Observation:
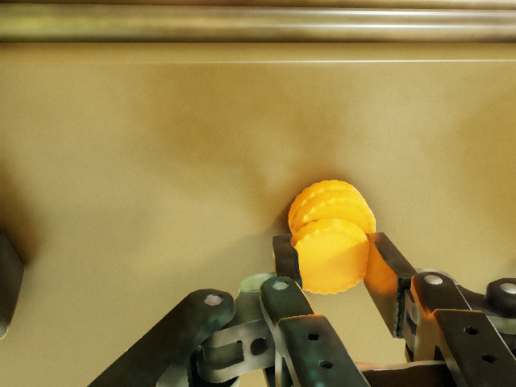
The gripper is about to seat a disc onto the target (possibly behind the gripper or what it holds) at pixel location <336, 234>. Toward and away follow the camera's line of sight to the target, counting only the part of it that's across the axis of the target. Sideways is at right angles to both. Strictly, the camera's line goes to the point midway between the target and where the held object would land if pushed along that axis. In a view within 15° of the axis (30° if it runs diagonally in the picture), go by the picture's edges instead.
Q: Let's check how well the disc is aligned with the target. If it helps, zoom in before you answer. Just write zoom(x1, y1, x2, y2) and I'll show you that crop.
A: zoom(260, 150, 420, 310)
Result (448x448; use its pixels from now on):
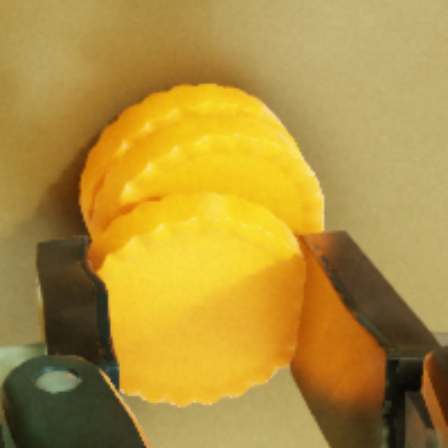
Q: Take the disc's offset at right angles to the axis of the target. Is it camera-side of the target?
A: No.
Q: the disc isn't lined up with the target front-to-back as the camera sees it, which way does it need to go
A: forward, toward the camera
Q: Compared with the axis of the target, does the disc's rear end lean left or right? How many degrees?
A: Left, 7°
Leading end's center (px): [188, 286]
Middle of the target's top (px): [214, 237]
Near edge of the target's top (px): [170, 151]
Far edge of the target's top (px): [254, 316]
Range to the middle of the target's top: 17.3 cm
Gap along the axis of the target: 3 mm
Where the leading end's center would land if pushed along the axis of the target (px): [182, 274]
